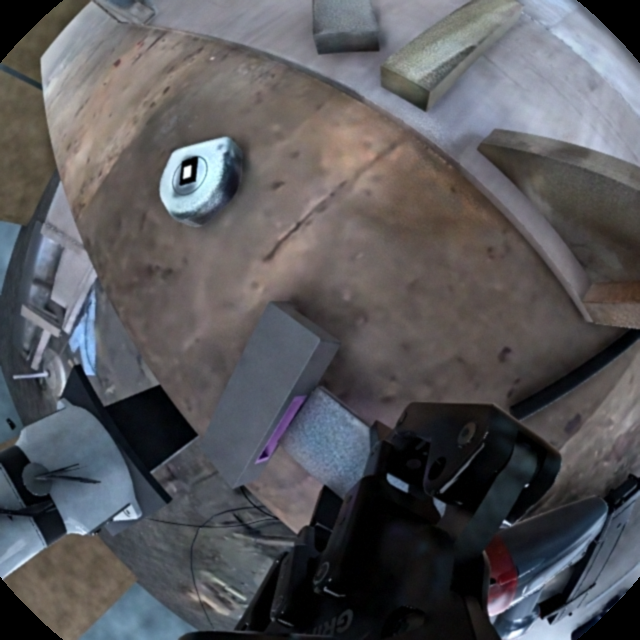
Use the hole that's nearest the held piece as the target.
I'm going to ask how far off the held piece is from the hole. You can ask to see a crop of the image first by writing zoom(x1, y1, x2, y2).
zoom(190, 330, 380, 520)
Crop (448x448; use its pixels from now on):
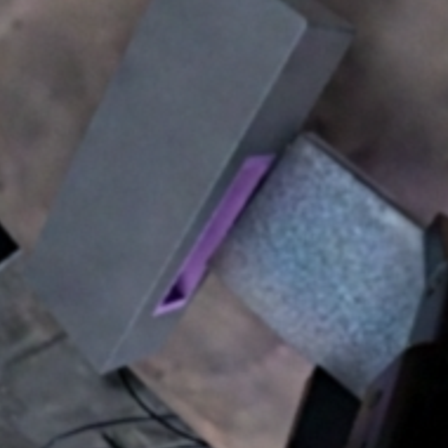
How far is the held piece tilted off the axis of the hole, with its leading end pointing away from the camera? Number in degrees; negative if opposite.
-1.1
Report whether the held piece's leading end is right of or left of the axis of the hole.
right
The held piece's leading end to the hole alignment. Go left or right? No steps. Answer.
left
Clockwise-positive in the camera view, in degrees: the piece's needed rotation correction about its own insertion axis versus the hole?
-5.2°
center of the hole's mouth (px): [211, 240]
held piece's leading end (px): [255, 199]
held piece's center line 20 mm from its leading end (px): [309, 247]
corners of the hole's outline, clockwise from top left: [242, 169], [268, 165], [185, 298], [159, 307]
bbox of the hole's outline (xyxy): [159, 165, 268, 307]
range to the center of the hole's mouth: 17.9 cm
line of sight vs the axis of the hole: 67.9 deg
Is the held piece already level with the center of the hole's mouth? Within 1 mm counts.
yes
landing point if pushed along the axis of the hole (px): [255, 198]
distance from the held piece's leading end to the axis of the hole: 16.2 mm
